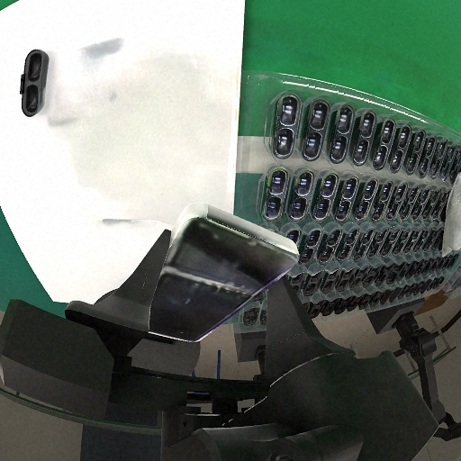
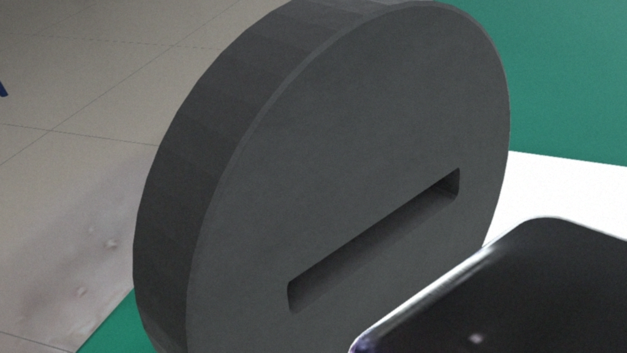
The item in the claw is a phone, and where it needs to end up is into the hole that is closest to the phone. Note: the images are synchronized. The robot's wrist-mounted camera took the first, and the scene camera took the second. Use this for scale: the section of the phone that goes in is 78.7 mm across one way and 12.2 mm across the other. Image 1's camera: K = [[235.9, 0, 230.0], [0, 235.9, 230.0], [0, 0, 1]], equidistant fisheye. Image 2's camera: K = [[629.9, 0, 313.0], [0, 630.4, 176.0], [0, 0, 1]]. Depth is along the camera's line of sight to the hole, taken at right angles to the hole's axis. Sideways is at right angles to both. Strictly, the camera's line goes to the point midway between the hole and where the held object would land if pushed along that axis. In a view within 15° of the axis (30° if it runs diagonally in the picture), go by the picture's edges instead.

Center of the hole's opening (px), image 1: [144, 334]
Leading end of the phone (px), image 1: [163, 331]
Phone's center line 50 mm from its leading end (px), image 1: [179, 314]
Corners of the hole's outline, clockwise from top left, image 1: [112, 321], [176, 335], [176, 345], [110, 330]
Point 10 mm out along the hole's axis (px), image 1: [145, 330]
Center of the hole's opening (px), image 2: [383, 235]
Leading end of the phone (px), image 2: [445, 288]
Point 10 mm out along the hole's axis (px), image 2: [407, 248]
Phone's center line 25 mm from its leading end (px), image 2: [531, 332]
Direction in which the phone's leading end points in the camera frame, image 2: [-0.62, -0.27, 0.74]
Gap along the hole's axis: 35 mm
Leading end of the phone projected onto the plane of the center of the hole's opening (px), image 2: [346, 232]
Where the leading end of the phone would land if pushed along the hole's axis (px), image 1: [156, 344]
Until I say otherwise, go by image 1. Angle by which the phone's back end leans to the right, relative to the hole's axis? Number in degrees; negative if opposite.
+5
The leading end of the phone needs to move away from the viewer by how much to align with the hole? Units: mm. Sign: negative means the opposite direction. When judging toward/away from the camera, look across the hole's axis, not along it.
+6
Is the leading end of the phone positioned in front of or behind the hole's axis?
In front
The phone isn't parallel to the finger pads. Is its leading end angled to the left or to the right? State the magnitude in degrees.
Right, 1°
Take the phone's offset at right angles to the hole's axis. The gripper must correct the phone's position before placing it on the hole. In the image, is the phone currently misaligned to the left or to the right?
To the right
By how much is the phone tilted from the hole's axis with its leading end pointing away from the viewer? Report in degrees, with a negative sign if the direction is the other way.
+6
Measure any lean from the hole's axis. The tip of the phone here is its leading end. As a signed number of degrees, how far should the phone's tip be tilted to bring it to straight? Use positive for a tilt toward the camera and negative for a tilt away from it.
+6°
